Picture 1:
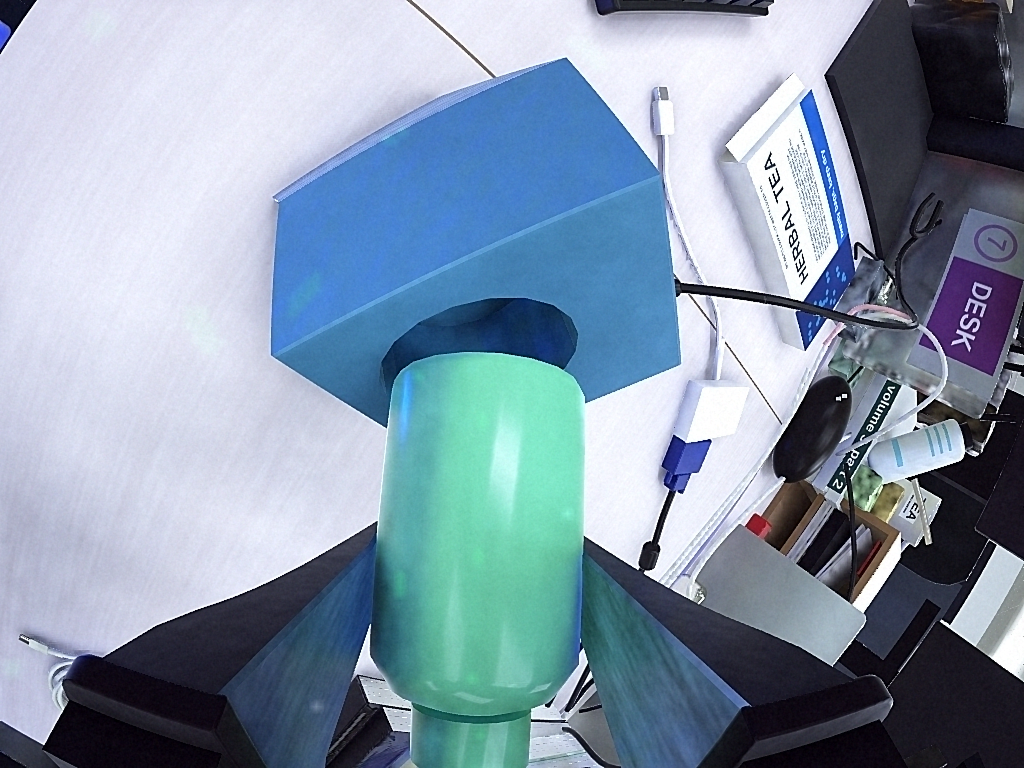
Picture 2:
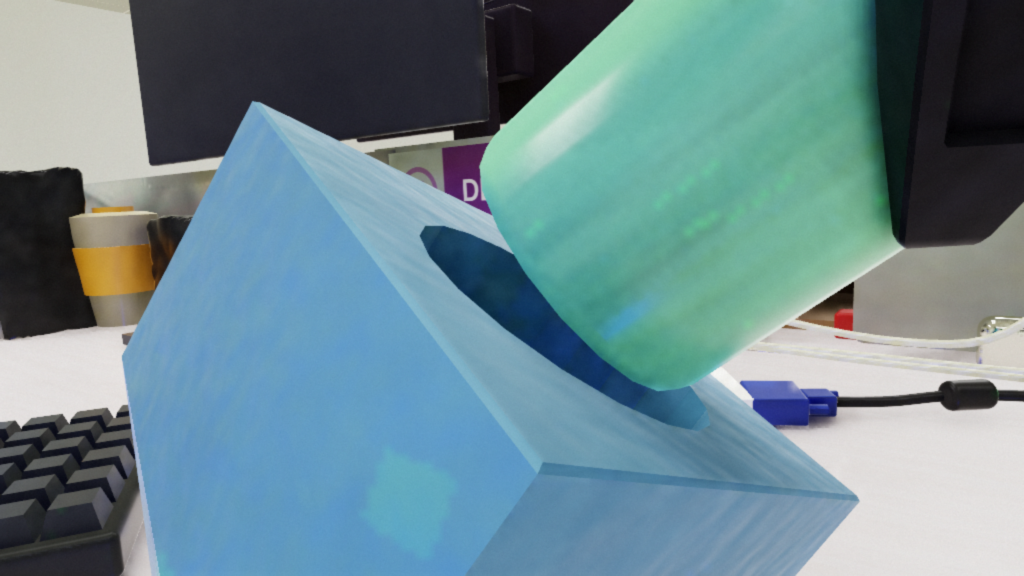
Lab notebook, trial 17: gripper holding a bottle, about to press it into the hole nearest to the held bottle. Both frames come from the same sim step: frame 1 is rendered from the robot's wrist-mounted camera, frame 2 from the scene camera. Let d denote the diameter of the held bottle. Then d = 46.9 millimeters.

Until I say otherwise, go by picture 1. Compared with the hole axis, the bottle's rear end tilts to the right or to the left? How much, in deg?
left, 18°
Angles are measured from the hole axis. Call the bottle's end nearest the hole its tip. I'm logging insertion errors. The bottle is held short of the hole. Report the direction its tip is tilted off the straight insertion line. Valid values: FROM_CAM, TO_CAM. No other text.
TO_CAM
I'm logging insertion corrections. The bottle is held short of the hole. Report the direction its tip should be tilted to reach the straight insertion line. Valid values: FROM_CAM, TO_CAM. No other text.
FROM_CAM
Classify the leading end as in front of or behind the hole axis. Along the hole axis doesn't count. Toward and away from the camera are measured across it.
in front
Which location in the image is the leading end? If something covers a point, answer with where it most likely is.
(488, 388)
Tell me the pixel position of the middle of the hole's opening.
(480, 365)
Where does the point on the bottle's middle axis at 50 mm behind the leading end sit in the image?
(476, 595)
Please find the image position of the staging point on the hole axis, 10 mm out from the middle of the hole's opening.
(489, 398)
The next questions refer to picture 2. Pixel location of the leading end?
(584, 265)
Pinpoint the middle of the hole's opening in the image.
(566, 317)
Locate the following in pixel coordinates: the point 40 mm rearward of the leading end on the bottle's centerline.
(816, 81)
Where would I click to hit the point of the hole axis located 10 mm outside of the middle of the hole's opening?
(602, 265)
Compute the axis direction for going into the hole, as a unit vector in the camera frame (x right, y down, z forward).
[-0.54, 0.82, 0.21]
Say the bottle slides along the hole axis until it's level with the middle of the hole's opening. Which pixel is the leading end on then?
(553, 310)
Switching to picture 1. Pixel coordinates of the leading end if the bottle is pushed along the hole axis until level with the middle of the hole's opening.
(480, 359)
